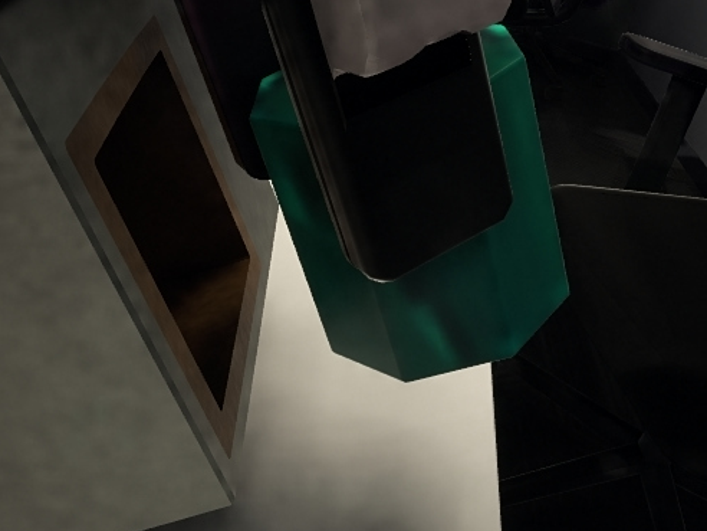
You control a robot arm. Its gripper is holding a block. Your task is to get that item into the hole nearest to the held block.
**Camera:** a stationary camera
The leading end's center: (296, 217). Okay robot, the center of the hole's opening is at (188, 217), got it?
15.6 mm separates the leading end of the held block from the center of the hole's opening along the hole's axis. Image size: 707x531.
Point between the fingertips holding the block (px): (362, 202)
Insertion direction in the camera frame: [-0.96, 0.27, -0.01]
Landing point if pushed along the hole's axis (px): (196, 245)
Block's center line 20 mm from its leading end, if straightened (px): (423, 181)
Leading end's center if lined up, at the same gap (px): (288, 189)

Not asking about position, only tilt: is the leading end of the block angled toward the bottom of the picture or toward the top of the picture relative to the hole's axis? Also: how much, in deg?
Up, 1°

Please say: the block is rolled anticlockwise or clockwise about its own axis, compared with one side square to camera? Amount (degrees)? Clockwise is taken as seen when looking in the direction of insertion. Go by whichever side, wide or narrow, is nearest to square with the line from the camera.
Anticlockwise, 26°

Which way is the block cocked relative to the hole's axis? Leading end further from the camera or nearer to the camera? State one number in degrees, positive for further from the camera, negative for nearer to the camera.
0

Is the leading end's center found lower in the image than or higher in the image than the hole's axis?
Lower

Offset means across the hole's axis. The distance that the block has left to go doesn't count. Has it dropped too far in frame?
Yes

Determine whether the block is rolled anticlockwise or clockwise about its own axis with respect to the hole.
Clockwise
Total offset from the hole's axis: 4.3 mm
